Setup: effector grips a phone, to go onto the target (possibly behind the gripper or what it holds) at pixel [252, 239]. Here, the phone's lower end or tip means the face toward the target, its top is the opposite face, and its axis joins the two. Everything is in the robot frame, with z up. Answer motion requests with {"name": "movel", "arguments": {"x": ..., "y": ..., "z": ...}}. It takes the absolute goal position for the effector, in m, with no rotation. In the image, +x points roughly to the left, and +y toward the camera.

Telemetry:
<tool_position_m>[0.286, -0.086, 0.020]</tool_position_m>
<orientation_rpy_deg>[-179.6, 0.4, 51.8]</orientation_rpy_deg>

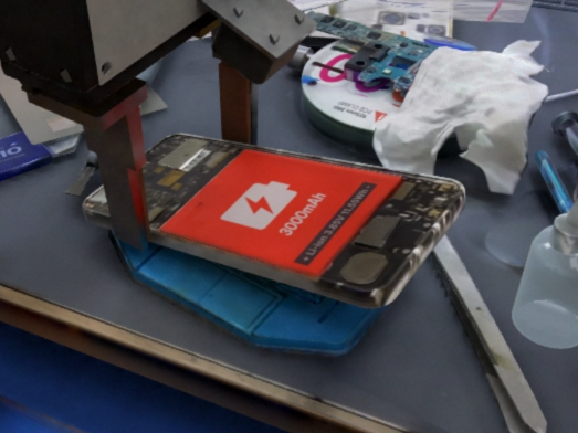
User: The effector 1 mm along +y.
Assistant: {"name": "movel", "arguments": {"x": 0.286, "y": -0.085, "z": 0.020}}

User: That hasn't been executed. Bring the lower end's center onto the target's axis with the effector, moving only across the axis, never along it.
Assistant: {"name": "movel", "arguments": {"x": 0.288, "y": -0.090, "z": 0.020}}
